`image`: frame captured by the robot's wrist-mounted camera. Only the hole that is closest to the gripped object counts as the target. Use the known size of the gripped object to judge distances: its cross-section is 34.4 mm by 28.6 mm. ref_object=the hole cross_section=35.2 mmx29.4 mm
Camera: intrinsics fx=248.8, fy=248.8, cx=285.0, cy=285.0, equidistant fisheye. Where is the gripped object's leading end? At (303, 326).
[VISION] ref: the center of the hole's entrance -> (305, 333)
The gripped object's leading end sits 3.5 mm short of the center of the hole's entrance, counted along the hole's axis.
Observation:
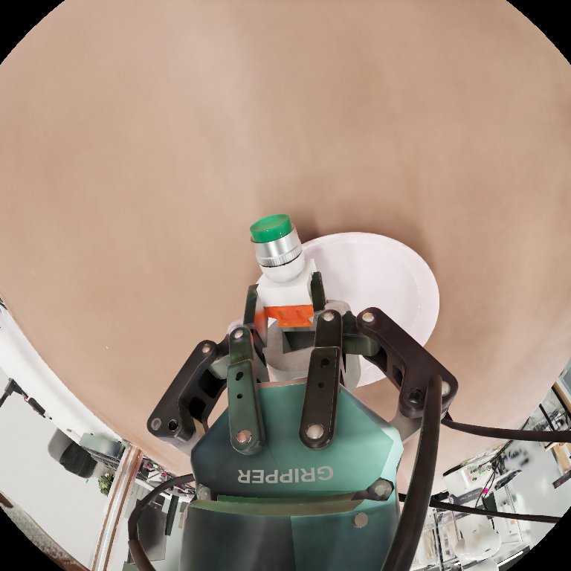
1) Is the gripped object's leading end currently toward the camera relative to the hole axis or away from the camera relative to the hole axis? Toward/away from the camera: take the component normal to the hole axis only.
Away
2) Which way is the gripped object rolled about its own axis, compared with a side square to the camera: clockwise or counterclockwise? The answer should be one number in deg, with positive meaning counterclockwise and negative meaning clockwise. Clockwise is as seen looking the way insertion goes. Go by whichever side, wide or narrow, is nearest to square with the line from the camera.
-24
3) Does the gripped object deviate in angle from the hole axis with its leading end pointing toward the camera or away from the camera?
Away
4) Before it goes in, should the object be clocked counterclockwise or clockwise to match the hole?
counterclockwise
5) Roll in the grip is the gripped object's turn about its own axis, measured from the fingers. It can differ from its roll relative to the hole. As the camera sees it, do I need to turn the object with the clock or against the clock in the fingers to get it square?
against
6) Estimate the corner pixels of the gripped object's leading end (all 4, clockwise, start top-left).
(286, 321), (324, 320), (323, 330), (283, 331)
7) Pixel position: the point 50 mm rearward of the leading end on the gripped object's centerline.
(285, 269)
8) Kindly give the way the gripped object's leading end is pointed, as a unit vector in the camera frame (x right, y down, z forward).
[0.27, 0.78, 0.56]
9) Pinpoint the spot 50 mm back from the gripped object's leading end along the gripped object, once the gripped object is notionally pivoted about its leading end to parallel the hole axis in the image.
(283, 266)
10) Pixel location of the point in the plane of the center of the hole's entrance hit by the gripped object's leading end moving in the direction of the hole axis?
(305, 329)
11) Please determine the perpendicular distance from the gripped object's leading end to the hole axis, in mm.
4.9 mm
